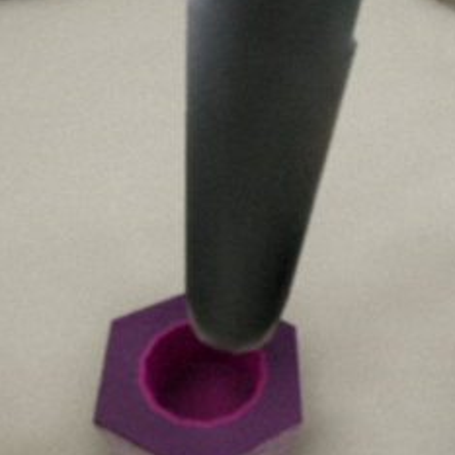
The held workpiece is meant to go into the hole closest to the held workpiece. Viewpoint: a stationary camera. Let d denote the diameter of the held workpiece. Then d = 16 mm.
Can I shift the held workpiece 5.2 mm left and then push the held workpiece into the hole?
Not yet. Swing the held workpiece's upper end 5° left and 6° toward the camera, pivoting on its bottom. Then make that move, and push it straight in.
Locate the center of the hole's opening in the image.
(204, 368)
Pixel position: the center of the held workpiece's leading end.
(233, 322)
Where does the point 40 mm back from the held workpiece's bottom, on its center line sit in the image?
(269, 50)
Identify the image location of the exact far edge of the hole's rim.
(203, 321)
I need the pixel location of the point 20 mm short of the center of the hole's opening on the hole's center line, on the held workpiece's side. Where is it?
(198, 301)
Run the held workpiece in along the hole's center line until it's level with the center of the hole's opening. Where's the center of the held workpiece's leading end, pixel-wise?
(232, 359)
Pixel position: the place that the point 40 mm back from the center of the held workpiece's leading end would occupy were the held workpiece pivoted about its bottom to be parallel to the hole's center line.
(237, 65)
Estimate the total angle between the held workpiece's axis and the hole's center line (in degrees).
7°
